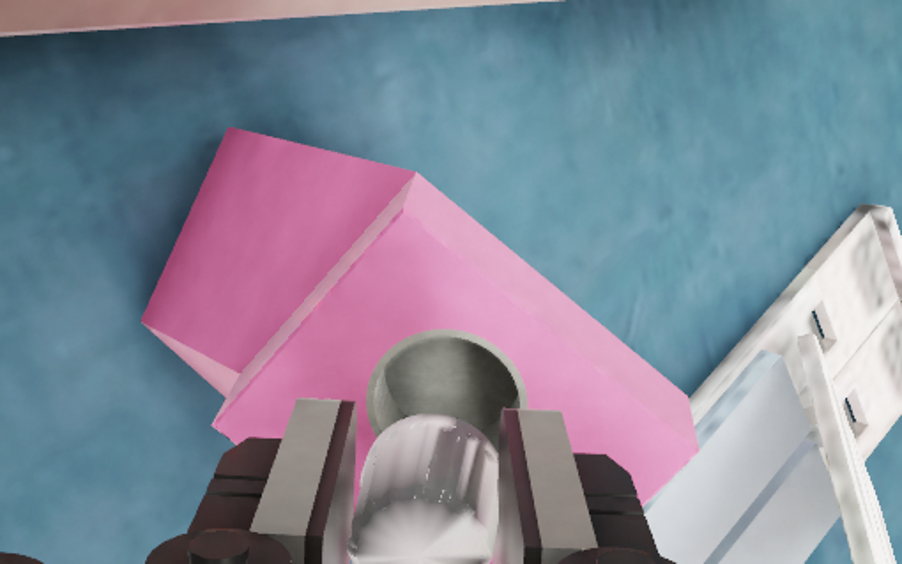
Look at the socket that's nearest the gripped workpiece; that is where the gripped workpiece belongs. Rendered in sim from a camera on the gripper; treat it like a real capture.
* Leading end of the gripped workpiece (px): (433, 480)
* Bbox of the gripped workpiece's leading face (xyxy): [363, 413, 505, 546]
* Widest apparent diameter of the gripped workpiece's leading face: 143 px
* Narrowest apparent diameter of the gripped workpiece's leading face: 131 px
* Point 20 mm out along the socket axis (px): (432, 479)
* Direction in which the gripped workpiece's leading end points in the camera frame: [0.09, -0.20, 0.98]
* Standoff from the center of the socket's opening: 17.3 mm
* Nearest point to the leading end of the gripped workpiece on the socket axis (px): (434, 468)
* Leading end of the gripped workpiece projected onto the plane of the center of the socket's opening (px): (445, 416)

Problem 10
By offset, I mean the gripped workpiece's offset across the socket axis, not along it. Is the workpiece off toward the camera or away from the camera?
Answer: away from the camera

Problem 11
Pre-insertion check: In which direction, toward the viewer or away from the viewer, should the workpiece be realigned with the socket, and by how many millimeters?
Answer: Toward the viewer, 1.6 mm

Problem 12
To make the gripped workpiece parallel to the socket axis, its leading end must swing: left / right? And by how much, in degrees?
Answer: Left, 0.6 degrees

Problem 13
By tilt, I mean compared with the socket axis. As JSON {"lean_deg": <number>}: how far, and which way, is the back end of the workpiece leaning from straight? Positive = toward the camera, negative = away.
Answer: {"lean_deg": 2.8}
